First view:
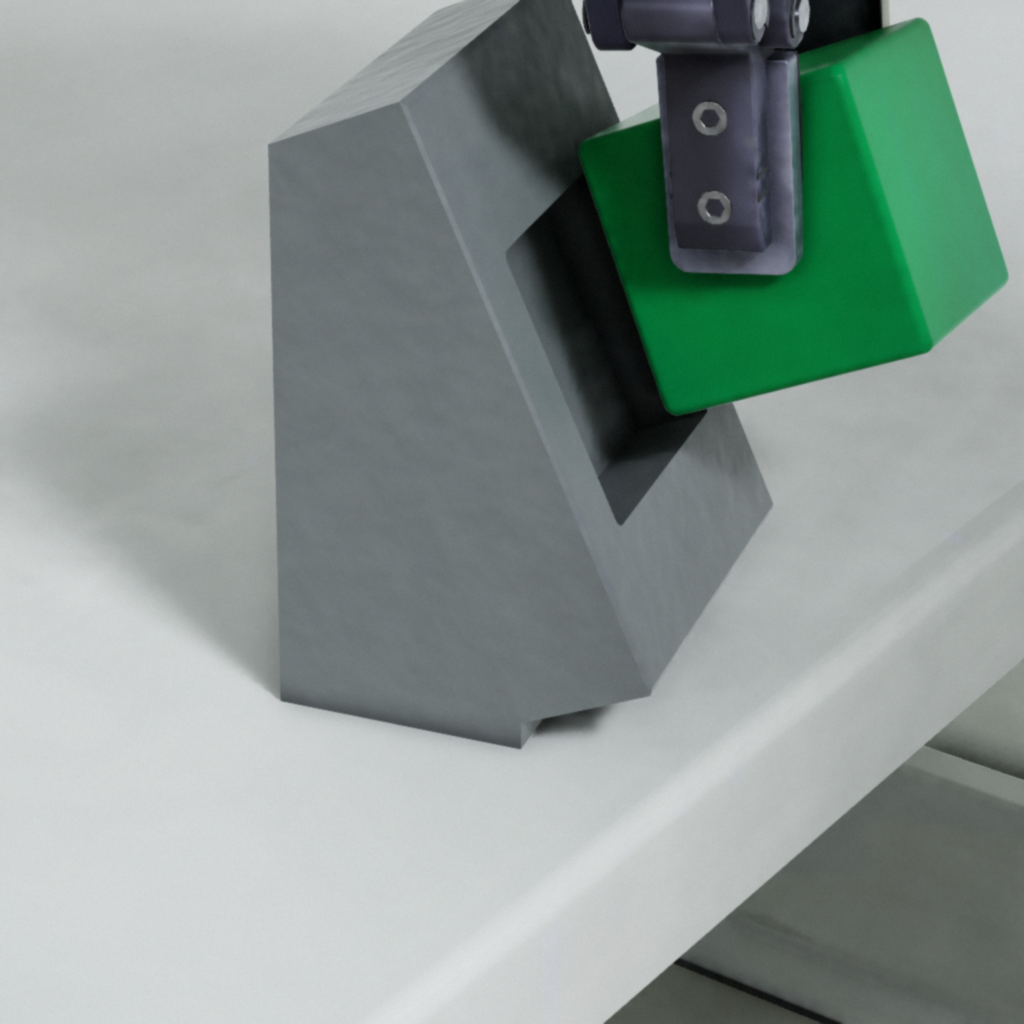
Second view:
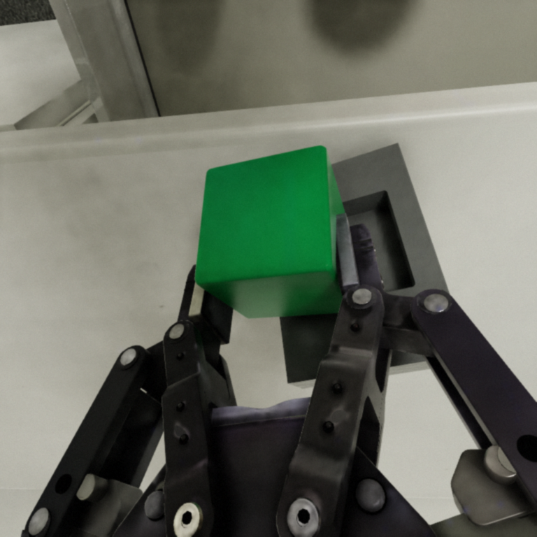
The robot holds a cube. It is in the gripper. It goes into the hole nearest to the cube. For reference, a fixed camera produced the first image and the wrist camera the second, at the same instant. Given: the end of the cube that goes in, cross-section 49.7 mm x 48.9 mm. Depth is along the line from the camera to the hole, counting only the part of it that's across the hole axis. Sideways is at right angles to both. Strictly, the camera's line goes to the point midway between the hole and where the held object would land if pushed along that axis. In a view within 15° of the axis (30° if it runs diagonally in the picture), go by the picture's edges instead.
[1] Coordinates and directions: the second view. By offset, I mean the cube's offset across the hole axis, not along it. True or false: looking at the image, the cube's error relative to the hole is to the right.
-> False
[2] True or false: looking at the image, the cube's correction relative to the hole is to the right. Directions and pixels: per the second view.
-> True
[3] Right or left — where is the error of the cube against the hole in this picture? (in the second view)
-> Left
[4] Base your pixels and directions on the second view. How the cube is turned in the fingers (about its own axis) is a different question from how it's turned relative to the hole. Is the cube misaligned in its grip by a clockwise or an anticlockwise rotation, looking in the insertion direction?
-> Clockwise
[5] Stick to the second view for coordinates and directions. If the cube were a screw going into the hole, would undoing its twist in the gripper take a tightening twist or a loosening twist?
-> It would take a loosening twist of 6.4 degrees.
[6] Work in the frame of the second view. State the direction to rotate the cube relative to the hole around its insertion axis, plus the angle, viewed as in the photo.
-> counterclockwise, 7.8°
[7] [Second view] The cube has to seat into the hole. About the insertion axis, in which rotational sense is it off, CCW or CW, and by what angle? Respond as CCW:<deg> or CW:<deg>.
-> CW:7.8
